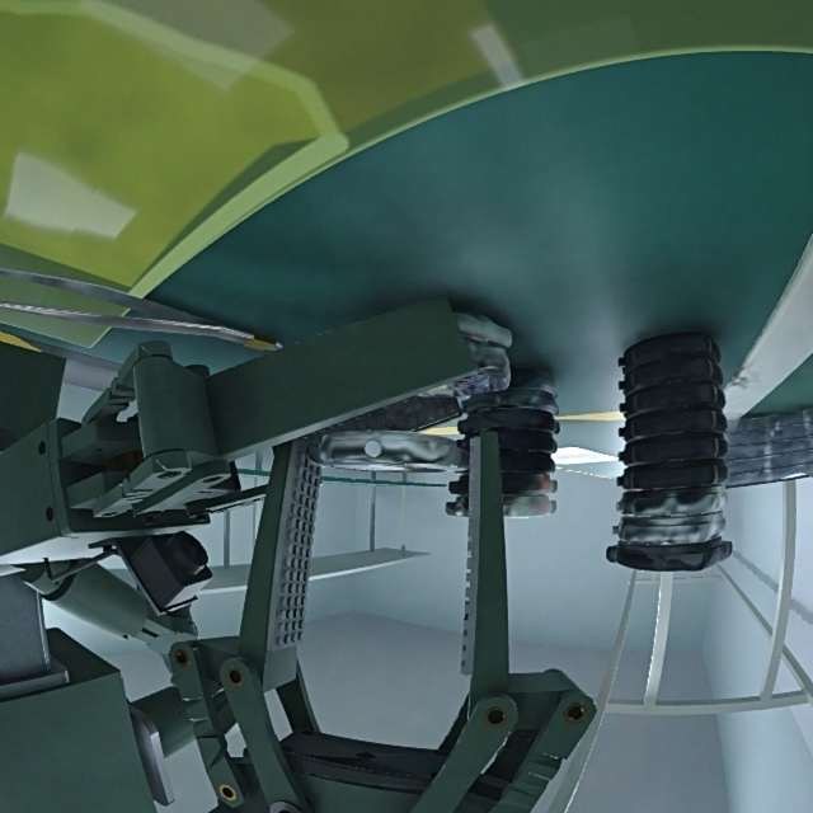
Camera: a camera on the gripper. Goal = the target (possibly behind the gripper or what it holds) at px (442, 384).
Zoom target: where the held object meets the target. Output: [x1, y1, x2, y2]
[170, 220, 550, 600]
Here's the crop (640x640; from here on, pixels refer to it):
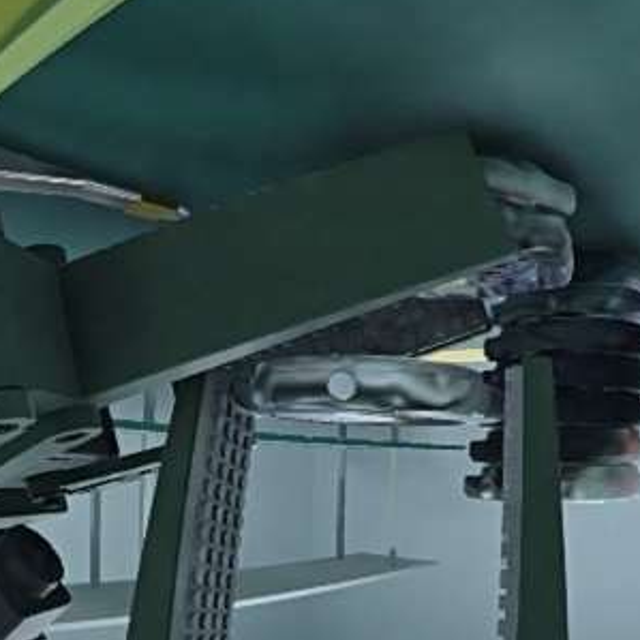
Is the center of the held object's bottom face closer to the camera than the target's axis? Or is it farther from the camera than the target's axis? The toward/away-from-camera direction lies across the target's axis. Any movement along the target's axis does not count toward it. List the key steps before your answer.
Leading end at (369, 370), target at (458, 277)
Gap along the axis ≈ 20.4 mm
Pushed straight on, it lands at (372, 267)
Its miss has a component of 8.9 px closer to the camera
Scale that way ≈ 1.35 px/mm
Offset = 8.9 / 1.35 = 6.6 mm
Answer: Closer
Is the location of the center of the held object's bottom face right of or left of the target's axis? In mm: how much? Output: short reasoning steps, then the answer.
Leading end at (369, 370), target at (458, 277)
Gap along the axis ≈ 20.4 mm
Pushed straight on, it lands at (372, 267)
Its miss has a component of 85.7 px left
Scale that way ≈ 4.99 px/mm
Offset = 85.7 / 4.99 = 17.2 mm
Answer: Left, 17.2 mm
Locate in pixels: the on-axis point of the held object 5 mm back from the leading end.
(368, 396)
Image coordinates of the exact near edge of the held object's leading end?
(361, 352)
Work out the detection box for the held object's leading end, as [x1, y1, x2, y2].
[256, 352, 482, 383]
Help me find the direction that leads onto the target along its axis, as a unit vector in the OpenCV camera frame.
[0.02, -0.98, 0.21]
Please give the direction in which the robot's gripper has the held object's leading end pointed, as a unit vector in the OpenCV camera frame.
[0.03, -0.98, 0.21]
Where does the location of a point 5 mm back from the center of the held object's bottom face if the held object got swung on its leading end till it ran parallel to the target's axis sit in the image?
(369, 396)
